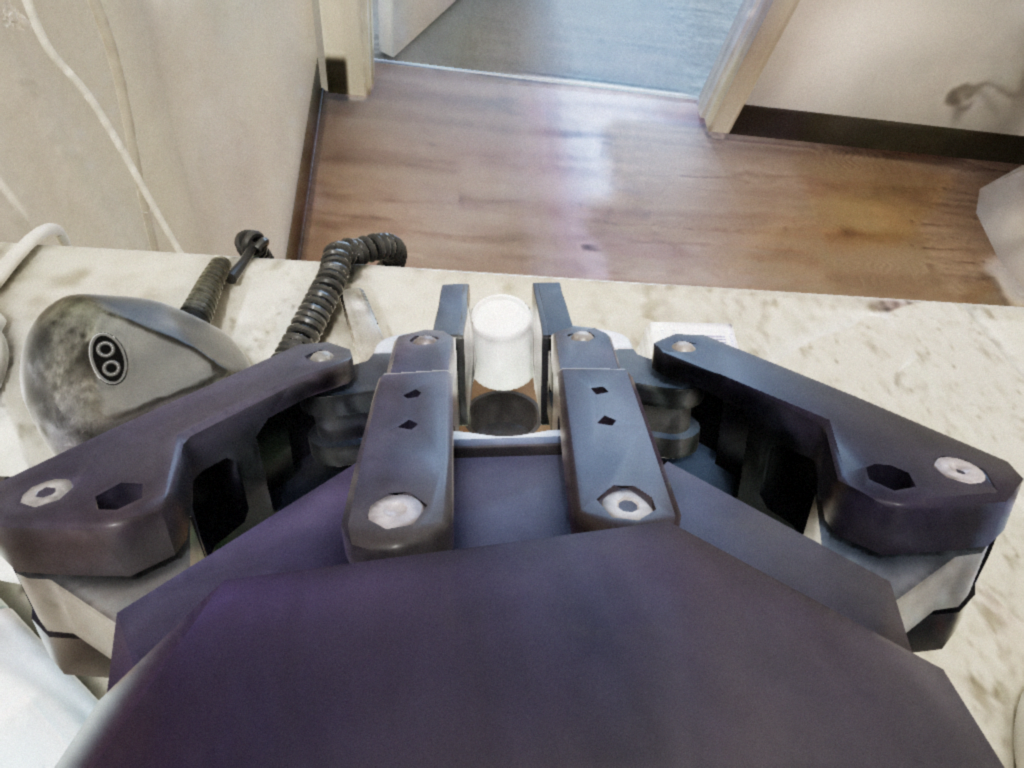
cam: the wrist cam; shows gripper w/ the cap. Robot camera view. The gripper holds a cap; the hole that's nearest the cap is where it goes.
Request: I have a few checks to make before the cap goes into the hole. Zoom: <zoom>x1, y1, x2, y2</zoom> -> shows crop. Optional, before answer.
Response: <zoom>360, 210, 600, 450</zoom>
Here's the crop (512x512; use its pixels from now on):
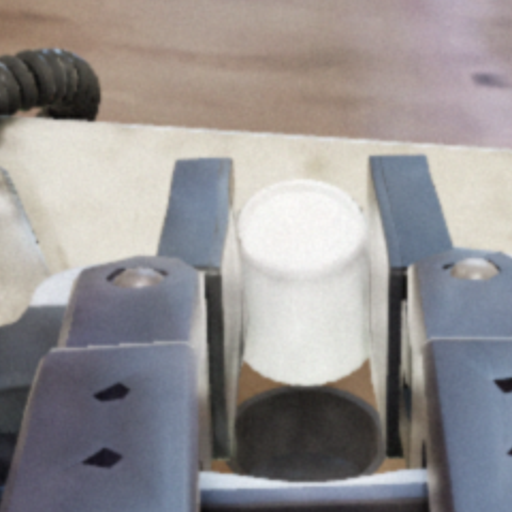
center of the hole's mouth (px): (304, 438)
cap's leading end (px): (304, 329)
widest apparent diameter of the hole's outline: 151 px
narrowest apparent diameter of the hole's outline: 99 px
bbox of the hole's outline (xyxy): [228, 390, 379, 489]
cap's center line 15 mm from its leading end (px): (302, 251)
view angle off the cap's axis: 37 degrees
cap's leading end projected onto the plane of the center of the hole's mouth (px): (307, 437)
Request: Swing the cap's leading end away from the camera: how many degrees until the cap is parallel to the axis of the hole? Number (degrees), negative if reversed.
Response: -15
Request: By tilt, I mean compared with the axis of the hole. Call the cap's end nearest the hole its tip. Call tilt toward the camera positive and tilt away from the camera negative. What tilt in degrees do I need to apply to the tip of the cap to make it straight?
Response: +15°
